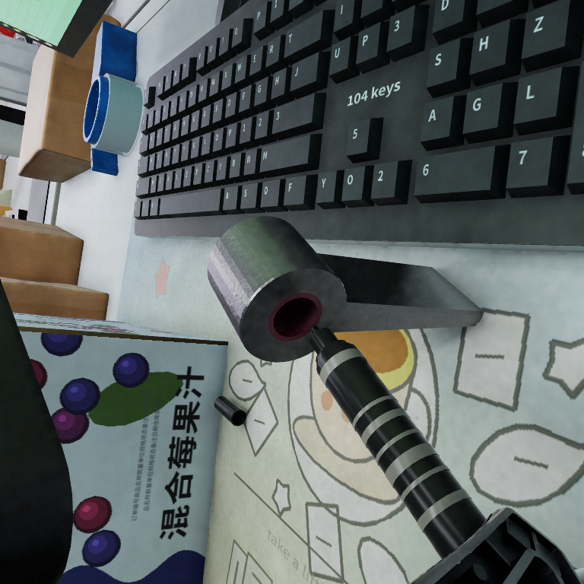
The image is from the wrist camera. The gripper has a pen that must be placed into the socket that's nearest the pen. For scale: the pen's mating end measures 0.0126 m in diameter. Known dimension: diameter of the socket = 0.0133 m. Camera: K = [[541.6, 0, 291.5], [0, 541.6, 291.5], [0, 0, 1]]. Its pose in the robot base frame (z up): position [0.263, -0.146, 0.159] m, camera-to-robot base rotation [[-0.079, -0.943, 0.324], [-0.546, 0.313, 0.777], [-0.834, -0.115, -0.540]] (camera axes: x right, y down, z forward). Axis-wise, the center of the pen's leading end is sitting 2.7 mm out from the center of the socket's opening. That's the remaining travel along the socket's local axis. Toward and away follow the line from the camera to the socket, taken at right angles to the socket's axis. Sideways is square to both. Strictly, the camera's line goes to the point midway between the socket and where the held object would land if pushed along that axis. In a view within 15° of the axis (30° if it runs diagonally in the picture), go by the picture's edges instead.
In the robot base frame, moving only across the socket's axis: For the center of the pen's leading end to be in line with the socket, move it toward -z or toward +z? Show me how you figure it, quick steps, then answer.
Move to the right ≈ -2.5 mm, along [0.49, -0.62, -0.62]
Move further from the camera ≈ -4.2 mm, along [-0.38, 0.48, -0.79]
z: -2.5 × -0.62 + -4.2 × -0.79 = 4.9 mm
So: +z
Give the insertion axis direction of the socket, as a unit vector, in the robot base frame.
[0.78, 0.62, 0.00]
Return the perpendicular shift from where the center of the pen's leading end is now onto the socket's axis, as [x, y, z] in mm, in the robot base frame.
[0.4, -0.5, 4.8]
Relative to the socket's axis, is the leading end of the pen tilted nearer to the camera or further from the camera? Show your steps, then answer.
If it were straight, the pen would be seen about 47° from end-on
It's seen about 56° from end-on
Its tail end leans 56 - 47 = 9° further from the camera, so its leading end points nearer to the camera
So: Nearer
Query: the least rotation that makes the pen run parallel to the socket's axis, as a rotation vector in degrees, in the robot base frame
[-4, 5, 6]
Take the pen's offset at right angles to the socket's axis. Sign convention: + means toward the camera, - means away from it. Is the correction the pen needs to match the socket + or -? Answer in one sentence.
The correction is +.
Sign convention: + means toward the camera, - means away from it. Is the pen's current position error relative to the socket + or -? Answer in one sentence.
The error is -.
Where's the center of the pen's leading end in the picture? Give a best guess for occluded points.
(313, 326)
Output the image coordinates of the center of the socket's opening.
(295, 317)
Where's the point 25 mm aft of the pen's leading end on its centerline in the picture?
(361, 394)
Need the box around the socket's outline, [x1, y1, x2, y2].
[273, 297, 317, 336]
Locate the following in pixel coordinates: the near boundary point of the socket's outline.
(285, 303)
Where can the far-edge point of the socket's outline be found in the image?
(305, 331)
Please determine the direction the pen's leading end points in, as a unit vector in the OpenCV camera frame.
[-0.46, -0.64, 0.62]
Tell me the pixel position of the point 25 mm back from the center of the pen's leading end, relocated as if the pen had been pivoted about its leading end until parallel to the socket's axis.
(357, 386)
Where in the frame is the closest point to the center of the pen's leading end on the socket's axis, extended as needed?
(299, 323)
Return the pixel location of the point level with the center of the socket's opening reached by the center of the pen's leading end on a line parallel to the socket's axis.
(308, 320)
